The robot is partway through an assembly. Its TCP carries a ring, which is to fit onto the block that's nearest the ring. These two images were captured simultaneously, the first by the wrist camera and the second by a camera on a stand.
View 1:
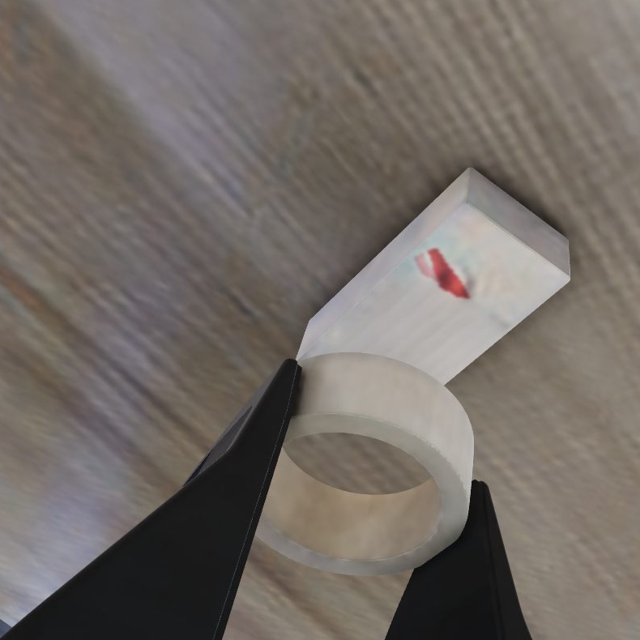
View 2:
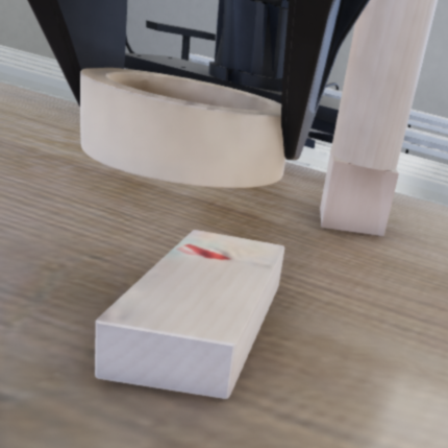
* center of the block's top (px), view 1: (425,324)
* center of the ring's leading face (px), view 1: (363,435)
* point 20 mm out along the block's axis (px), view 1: (412,390)
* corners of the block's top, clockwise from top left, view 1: (291,363), (465,197), (573,281), (392,430)
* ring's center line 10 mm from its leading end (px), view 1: (353,477)
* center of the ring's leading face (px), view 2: (189,159)
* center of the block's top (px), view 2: (210,274)
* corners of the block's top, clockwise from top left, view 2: (92,319), (192,227), (286,245), (236,344)
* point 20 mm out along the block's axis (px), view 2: (215,201)
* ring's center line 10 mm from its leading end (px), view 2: (192,114)
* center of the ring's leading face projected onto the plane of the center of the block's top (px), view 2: (182,281)
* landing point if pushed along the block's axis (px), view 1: (390,329)
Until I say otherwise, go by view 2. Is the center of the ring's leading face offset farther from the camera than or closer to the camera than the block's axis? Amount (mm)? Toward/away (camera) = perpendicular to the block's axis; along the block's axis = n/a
5 mm closer
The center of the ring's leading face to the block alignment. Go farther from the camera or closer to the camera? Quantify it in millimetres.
5 mm farther
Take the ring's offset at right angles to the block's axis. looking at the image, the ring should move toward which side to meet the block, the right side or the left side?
the right side
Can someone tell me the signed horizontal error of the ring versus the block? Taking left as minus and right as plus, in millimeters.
-6 mm
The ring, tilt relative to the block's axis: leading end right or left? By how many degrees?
1 degree left
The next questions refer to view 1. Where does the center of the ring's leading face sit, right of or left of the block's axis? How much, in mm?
7 mm left
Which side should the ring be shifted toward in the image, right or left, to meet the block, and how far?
Right, 7 mm
